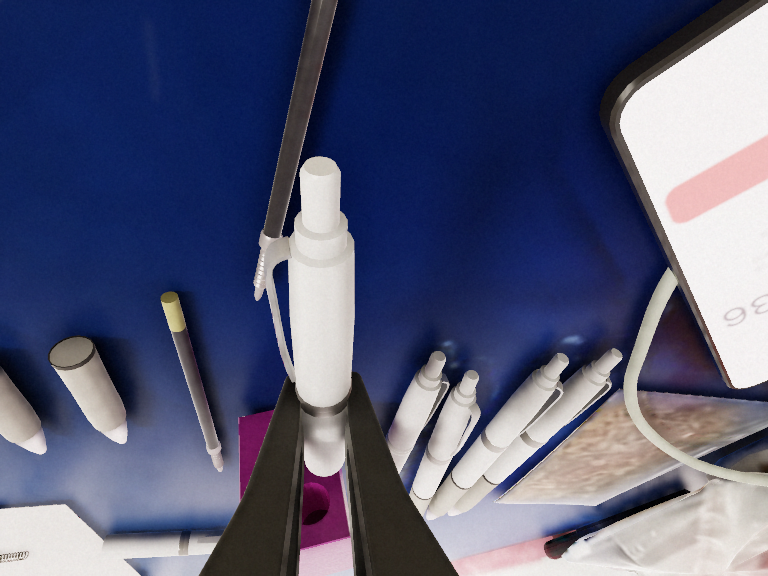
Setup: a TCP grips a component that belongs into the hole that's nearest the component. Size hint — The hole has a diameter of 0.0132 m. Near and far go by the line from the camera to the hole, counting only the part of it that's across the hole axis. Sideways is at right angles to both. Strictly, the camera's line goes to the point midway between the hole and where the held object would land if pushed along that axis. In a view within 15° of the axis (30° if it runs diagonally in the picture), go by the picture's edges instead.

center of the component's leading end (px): x=324, y=456
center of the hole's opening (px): x=309, y=503
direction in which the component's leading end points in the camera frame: [-0.08, 0.65, 0.76]
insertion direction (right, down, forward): [0.04, 0.70, 0.71]
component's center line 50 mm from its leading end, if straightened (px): x=294, y=347
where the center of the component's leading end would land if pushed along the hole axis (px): x=335, y=493
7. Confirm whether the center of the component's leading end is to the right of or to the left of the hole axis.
right
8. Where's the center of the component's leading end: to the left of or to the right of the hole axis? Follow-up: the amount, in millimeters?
right, 8.6 mm
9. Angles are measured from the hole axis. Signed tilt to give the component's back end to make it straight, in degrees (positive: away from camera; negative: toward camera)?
+6°
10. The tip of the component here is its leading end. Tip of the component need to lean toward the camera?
Yes
